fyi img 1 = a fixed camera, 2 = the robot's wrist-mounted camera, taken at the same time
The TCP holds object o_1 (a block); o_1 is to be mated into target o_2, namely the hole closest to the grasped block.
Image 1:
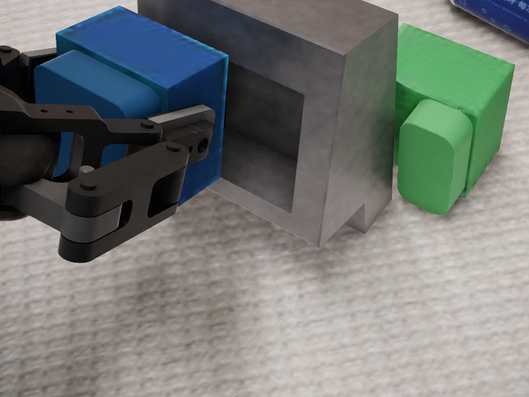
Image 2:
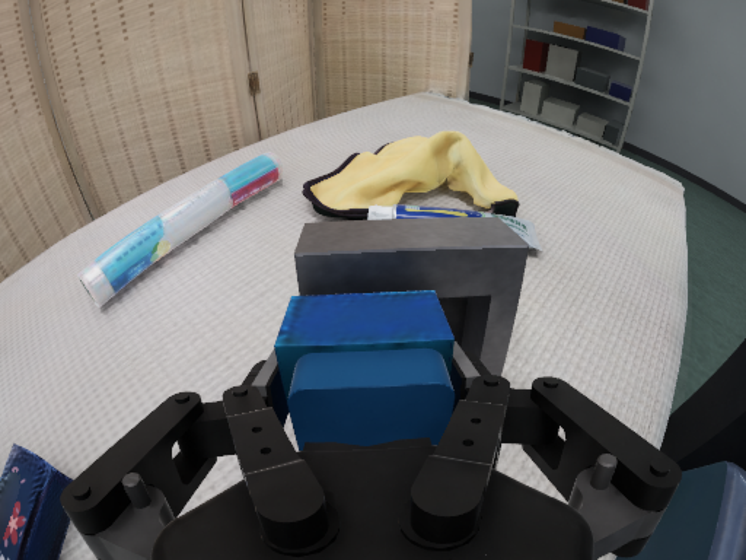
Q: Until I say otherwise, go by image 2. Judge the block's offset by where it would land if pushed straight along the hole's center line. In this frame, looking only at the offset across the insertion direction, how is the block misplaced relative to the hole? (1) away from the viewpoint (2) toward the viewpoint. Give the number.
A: 2
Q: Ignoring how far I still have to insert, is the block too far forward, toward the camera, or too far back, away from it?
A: It's too far forward.
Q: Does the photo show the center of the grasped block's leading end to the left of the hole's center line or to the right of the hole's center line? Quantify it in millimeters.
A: 28.6 mm left
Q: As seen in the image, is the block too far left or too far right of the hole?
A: Too far left
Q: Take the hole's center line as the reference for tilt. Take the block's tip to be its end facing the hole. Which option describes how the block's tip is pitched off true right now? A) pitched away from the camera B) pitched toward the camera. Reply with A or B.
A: A
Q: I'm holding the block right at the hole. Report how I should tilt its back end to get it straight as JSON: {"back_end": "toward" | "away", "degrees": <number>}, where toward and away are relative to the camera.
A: {"back_end": "away", "degrees": 3}
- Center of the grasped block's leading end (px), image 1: (170, 93)
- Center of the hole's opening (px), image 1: (238, 129)
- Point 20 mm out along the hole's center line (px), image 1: (211, 149)
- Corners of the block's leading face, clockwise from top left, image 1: (119, 4), (229, 55), (220, 178), (121, 125)
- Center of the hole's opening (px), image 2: (423, 352)
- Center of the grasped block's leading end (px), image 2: (365, 352)
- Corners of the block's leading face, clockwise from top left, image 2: (291, 295), (434, 289), (427, 397), (308, 402)
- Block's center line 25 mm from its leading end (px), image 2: (366, 388)
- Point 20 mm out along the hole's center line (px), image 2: (430, 378)
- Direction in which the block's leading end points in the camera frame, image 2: [-0.04, -0.42, 0.91]
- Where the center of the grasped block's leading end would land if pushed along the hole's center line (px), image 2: (364, 338)
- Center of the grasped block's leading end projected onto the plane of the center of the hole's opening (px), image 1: (186, 82)
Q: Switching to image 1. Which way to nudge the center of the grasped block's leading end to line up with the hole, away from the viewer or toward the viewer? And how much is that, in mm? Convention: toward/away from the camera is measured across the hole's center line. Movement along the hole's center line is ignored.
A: 11.5 mm toward
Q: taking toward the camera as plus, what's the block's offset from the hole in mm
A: -11.5 mm
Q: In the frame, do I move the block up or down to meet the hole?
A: down
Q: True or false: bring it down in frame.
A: True
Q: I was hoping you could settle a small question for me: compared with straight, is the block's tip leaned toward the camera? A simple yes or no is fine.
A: No
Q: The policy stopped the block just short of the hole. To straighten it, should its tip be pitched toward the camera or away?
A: Its tip should be pitched toward the camera.
